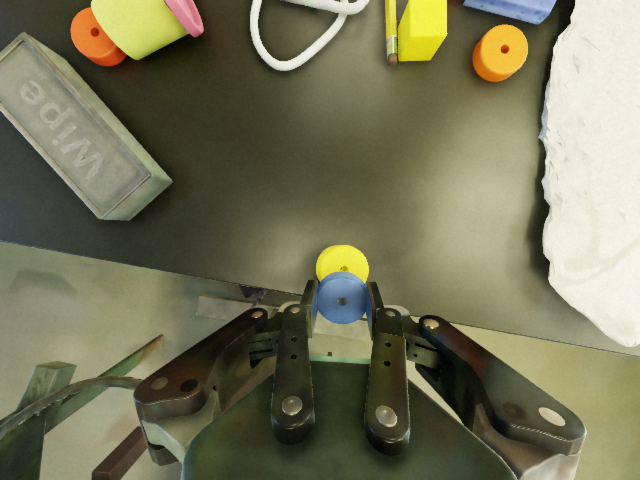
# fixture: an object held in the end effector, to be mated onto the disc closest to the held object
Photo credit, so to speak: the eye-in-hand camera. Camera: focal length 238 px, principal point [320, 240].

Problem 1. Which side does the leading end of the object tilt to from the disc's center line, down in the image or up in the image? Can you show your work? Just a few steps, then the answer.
Leading end at [341, 293]
10 mm back along its center line: [341, 300]
If it were straight, that would be at [343, 298]
The difference has a component of 3.0 px down in the image
At about 1.45 px/mm, that's 3.0 / 1.45 = 2.1 mm
Its rear end leans asin(2.1 / 10) = 12° that way, so its leading end points up in the image
Answer: up
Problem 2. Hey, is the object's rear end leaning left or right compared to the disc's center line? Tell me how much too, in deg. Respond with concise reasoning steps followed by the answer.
Leading end at [341, 293]
10 mm back along its center line: [341, 300]
If it were straight, that would be at [343, 298]
The difference has a component of 1.4 px left
At about 1.47 px/mm, that's 1.4 / 1.47 = 1.0 mm
Its rear end leans asin(1.0 / 10) = 6° that way, so its leading end points right
Answer: left, 6 degrees
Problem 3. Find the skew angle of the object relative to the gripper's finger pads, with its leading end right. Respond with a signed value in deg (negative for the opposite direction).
0
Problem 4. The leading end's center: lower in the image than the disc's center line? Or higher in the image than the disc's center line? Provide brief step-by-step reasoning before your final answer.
Leading end at [341, 293], disc at [344, 270]
Gap along the axis ≈ 4.3 mm
Pushed straight on, it lands at [341, 292]
Its miss has a component of 21.8 px down in the image
Scale that way ≈ 1.35 px/mm
Offset = 21.8 / 1.35 = 16.1 mm
Answer: lower
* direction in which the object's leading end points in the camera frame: [0.09, -0.25, 0.96]
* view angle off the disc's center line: 12 degrees
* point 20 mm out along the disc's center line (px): [347, 276]
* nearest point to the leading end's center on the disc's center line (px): [345, 271]
